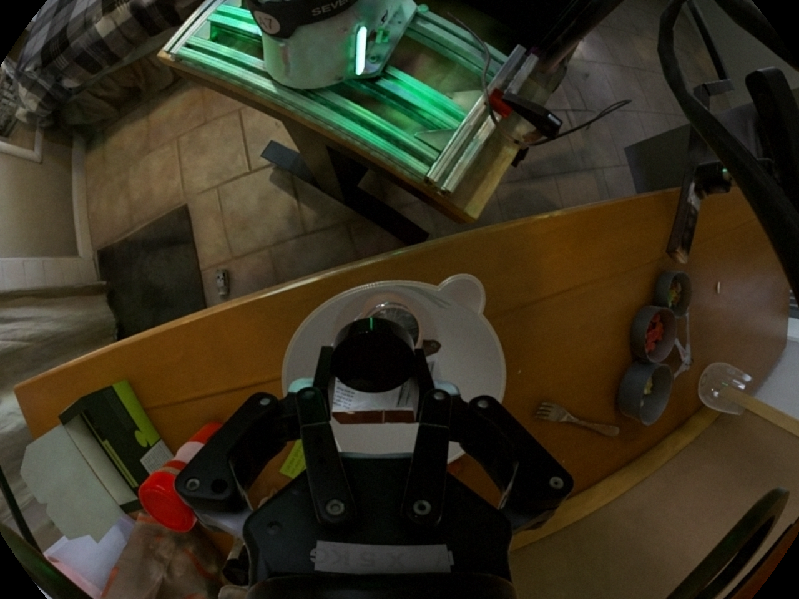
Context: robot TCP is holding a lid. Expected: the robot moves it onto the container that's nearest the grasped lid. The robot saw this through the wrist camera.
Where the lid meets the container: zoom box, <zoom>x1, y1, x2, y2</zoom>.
<zoom>270, 210, 470, 410</zoom>
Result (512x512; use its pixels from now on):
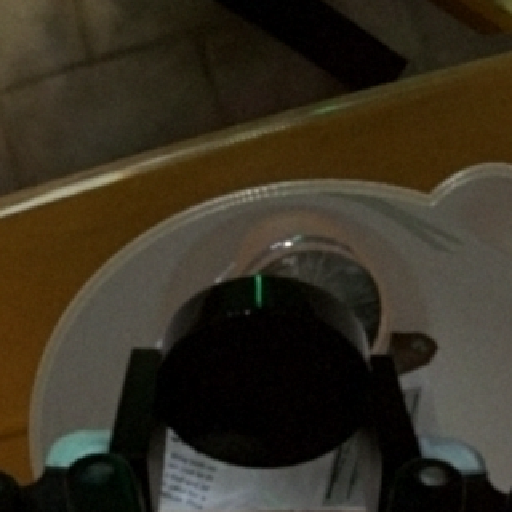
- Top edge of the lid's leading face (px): (262, 273)
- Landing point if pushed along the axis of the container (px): (261, 314)

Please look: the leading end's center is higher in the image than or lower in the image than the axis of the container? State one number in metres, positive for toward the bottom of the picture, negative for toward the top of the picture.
-0.0005

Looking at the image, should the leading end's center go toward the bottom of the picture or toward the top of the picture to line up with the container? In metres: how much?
Down, 0.0005 m

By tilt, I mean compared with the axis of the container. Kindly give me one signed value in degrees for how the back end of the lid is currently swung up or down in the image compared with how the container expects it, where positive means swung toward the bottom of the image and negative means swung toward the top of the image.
+25°
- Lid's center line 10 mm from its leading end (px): (264, 391)

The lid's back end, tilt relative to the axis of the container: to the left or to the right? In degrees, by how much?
Left, 1 deg

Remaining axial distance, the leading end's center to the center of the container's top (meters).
Unclear when looking along the axis: probably 0.0300 to 0.0530 m. A look from the side would settle it.
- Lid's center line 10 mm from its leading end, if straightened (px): (264, 372)
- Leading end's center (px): (264, 359)
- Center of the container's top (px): (309, 315)
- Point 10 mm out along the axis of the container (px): (312, 323)
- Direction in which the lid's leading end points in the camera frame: [-0.07, -0.53, 0.85]
